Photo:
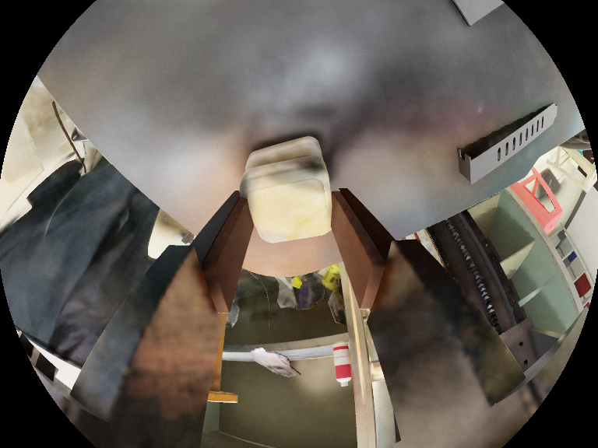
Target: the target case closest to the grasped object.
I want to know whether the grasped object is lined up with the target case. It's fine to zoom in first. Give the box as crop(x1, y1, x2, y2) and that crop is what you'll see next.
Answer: crop(210, 140, 340, 270)
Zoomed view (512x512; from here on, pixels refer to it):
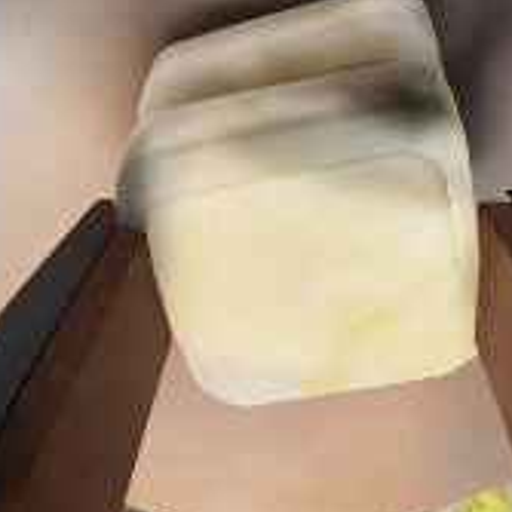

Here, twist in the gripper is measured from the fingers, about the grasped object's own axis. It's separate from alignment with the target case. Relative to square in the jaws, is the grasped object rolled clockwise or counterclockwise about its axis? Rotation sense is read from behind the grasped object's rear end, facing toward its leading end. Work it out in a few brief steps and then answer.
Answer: Across its leading end, its midline runs from [168, 244] to [465, 187]
Square in the fingers, that would run from [161, 219] to [465, 213]
So it's rolled about 12° counterclockwise
Answer: counterclockwise

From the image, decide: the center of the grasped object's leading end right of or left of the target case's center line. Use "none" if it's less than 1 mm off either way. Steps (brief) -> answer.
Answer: Leading end at [313, 215], target case at [314, 192]
Gap along the axis ≈ 3.4 mm
Pushed straight on, it lands at [313, 196]
Its miss has a component of 1.6 px left
Scale that way ≈ 8.95 px/mm
Offset = 1.6 / 8.95 = 0.2 mm
Answer: none

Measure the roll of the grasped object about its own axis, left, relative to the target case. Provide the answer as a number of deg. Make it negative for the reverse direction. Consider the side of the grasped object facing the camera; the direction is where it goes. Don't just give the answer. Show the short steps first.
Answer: Across its leading end, its midline runs from [168, 244] to [465, 187]
Matched to the target case, that would run from [172, 251] to [463, 179]
So it's rolled about 4° right
Answer: -4

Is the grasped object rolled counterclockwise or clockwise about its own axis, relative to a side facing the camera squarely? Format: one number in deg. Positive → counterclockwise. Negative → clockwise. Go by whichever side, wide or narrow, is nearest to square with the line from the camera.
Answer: 12

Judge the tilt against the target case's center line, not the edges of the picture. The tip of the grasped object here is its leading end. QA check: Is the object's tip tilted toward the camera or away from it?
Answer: The tip is tilted 3° away from the camera.

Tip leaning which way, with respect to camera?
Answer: Away from the camera.

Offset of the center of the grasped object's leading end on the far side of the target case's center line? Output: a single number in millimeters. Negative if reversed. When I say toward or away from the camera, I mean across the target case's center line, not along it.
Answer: 0.6

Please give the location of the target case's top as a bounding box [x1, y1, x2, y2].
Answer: [138, 43, 468, 311]

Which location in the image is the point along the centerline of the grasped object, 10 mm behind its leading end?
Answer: [313, 274]

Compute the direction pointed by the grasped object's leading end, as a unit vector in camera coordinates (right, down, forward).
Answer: [-0.04, -0.69, 0.72]

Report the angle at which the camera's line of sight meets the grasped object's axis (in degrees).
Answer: 36°
